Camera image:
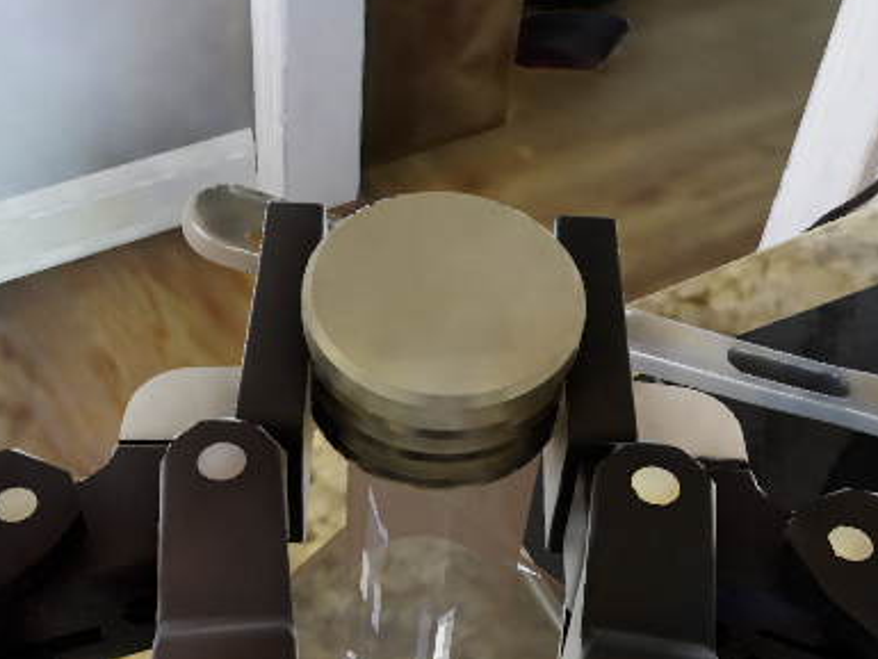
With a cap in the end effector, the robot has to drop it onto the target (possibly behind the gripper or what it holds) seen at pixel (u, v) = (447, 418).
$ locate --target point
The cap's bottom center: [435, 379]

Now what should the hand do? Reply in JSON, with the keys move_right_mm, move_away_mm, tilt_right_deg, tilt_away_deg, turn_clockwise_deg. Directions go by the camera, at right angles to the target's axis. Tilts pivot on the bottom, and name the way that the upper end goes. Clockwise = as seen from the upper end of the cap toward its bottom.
{"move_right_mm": 2.0, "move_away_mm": 3.8, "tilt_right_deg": 0, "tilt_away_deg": 5, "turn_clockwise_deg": 0}
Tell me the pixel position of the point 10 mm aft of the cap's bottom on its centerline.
[441, 326]
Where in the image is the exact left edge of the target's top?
[348, 407]
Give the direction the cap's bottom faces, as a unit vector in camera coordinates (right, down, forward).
[-0.06, 0.64, 0.77]
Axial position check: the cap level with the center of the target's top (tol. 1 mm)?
No
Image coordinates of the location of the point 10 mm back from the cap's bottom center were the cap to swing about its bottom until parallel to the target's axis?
[441, 320]
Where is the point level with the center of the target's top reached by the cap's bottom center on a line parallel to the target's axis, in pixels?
[429, 440]
